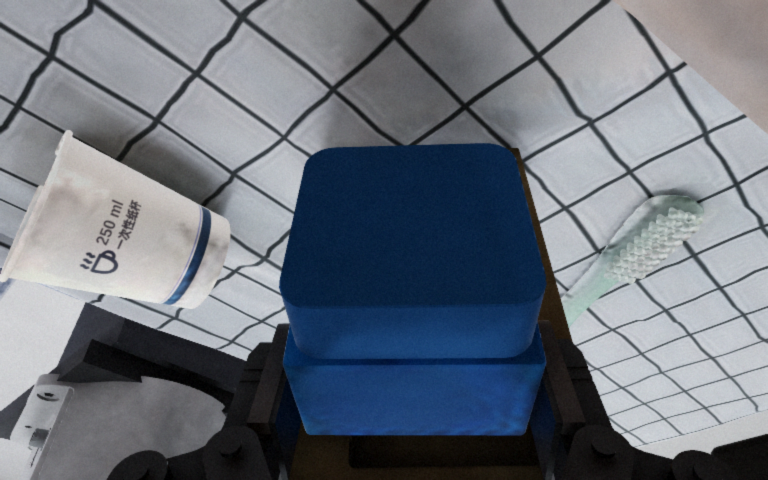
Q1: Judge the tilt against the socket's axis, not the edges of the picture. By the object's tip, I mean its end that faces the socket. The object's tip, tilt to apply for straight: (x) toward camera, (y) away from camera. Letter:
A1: y

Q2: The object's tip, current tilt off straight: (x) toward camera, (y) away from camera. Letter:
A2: x

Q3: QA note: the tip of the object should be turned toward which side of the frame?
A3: Left

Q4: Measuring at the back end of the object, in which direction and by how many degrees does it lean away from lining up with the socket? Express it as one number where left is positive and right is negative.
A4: +2.2°

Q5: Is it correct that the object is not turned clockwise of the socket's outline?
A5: No

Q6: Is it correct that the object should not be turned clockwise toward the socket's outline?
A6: Yes

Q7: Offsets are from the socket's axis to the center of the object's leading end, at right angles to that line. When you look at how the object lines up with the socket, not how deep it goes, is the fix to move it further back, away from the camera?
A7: Yes

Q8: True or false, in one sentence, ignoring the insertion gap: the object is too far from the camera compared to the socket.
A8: False, it is not too far from the camera.

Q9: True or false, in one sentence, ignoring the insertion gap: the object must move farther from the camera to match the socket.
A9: True, it must move farther from the camera.

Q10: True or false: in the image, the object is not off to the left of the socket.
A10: False

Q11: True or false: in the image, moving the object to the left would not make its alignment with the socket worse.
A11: False
